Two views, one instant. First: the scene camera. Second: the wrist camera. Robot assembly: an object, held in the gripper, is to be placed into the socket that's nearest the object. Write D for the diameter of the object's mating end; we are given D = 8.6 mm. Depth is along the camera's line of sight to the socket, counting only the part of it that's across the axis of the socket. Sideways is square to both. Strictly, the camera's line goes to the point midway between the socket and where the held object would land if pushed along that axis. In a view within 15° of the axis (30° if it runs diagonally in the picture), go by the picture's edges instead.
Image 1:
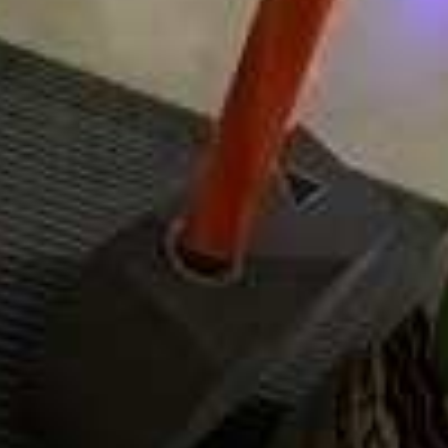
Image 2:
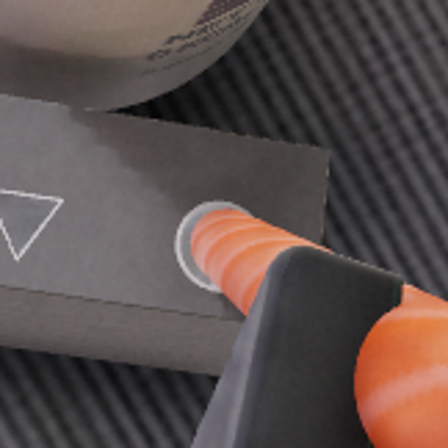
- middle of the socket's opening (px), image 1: (204, 249)
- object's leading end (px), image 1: (209, 240)
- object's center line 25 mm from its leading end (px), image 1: (268, 77)
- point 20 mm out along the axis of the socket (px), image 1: (270, 152)
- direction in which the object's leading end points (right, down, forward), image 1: [-0.30, 0.87, 0.38]
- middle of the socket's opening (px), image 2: (220, 246)
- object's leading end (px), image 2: (225, 244)
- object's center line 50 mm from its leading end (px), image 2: (257, 266)
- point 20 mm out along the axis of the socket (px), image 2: (261, 212)
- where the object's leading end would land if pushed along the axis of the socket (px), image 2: (221, 247)
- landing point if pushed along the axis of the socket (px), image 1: (203, 249)
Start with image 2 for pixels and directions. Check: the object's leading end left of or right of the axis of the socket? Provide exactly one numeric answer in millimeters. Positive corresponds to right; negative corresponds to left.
0.1
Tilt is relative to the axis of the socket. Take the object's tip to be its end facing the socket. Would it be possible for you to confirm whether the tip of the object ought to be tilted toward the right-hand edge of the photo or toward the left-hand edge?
It ought to be tilted toward the left-hand edge.
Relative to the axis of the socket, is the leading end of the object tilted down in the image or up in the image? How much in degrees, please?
up, 14 degrees
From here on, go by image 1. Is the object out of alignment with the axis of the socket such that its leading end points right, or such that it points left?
right
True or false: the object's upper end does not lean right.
true
